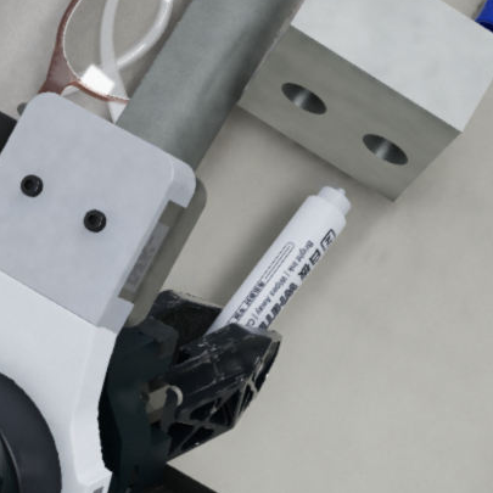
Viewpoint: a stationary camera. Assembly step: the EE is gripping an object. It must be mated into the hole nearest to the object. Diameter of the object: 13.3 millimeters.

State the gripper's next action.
Tilt the object's rear end 6 degrees right, pivoting on its leading end. Move the object 4.6 mm right and 6.3 mm away from the camera. Then guide it straight in.
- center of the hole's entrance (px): (385, 149)
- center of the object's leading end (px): (343, 189)
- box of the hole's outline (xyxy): [362, 134, 407, 164]
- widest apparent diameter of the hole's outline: 51 px
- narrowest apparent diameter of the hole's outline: 19 px
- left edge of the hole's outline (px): (363, 136)
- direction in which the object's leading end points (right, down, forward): [0.58, -0.76, 0.31]
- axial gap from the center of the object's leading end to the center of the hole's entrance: 19.8 mm
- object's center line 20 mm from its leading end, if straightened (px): (309, 245)
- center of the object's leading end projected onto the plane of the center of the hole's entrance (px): (375, 134)
